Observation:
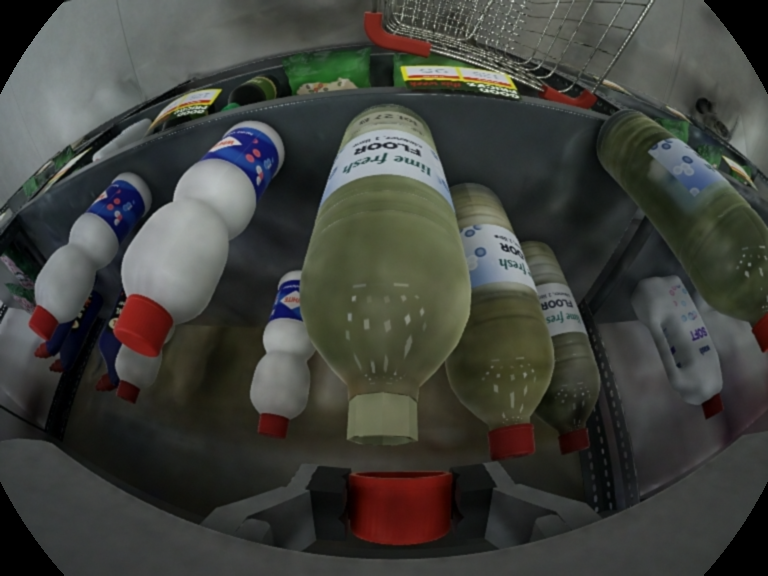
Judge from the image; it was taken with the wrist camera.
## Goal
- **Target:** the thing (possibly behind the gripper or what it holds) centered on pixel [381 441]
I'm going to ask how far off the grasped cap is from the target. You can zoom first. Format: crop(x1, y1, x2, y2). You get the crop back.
crop(330, 376, 530, 576)
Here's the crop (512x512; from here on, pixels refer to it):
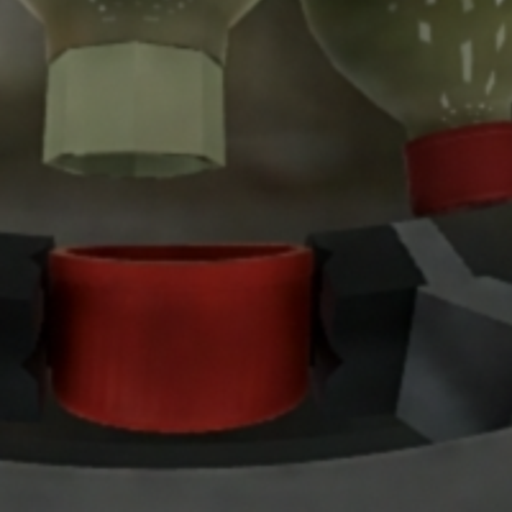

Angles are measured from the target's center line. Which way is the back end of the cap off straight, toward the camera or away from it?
Away from the camera, by 7°.

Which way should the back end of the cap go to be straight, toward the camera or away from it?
Toward the camera, by 7°.

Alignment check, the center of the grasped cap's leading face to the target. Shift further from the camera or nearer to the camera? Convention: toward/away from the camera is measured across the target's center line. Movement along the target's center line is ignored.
further

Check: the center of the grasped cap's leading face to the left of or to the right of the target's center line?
right

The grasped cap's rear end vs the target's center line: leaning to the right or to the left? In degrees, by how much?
0°

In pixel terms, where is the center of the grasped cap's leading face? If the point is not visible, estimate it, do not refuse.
(180, 252)

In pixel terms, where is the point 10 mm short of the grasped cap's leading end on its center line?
(180, 331)

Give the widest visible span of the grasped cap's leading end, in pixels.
268

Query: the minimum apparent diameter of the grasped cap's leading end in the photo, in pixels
19

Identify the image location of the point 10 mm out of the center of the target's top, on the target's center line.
(131, 234)

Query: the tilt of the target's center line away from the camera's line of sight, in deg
80

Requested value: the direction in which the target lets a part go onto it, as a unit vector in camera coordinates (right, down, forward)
[0.02, -0.78, 0.63]

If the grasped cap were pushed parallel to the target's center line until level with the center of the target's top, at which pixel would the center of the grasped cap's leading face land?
(181, 145)

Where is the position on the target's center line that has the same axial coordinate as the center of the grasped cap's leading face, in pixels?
(130, 257)

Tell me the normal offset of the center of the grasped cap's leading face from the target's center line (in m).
0.017
